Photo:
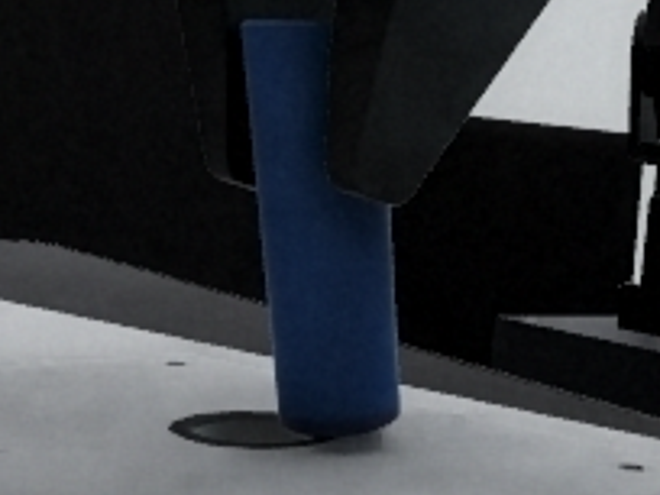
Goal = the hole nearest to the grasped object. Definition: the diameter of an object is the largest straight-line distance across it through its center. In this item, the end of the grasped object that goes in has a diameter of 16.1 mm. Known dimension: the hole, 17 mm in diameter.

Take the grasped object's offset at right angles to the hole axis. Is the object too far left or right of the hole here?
right
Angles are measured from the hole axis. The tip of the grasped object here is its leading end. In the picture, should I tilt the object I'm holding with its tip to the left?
Yes
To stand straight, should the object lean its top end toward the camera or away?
away
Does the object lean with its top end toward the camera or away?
toward
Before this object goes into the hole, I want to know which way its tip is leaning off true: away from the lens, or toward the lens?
Away from the lens
